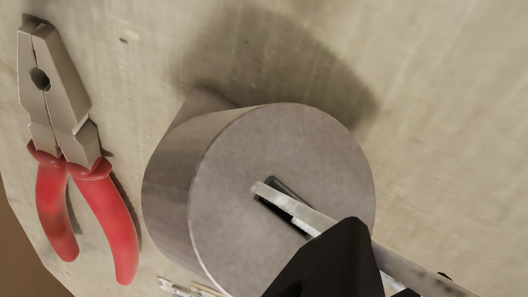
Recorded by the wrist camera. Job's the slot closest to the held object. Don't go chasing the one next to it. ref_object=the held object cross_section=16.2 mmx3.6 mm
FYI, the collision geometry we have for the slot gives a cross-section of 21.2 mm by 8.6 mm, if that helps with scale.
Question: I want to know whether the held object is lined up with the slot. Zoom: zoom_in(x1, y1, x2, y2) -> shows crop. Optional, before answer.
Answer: zoom_in(180, 7, 470, 297)
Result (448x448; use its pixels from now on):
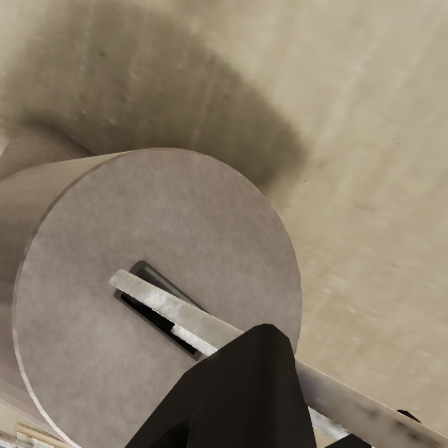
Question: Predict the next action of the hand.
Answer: Swing the held object's back end 6 degrees up in the image and 11 degrees away from the camera, pivoting on its leading end. Move the held object 11.2 mm away from the camera. Then guide it straight in.
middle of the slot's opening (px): [168, 309]
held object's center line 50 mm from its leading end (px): [230, 350]
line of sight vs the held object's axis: 16 degrees
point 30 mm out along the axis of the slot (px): [244, 324]
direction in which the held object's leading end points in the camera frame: [-0.22, -0.06, 0.97]
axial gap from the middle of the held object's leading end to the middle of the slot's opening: 11.8 mm
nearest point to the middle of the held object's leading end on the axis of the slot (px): [196, 315]
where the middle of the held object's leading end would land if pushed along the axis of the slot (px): [121, 295]
